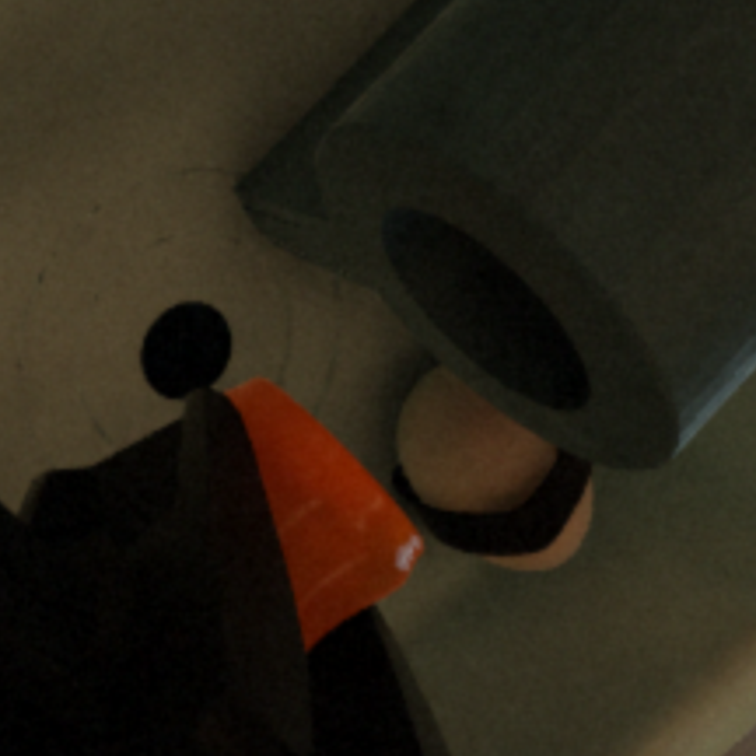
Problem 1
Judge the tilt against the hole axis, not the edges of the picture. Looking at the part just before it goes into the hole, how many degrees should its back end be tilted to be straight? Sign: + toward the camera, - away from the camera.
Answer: +3°

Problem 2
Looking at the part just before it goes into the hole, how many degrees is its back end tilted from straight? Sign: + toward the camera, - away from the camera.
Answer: -3°

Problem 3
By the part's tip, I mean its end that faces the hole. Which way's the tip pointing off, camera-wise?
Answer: Toward the camera.

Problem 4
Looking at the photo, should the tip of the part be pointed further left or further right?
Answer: It should be pointed further left.
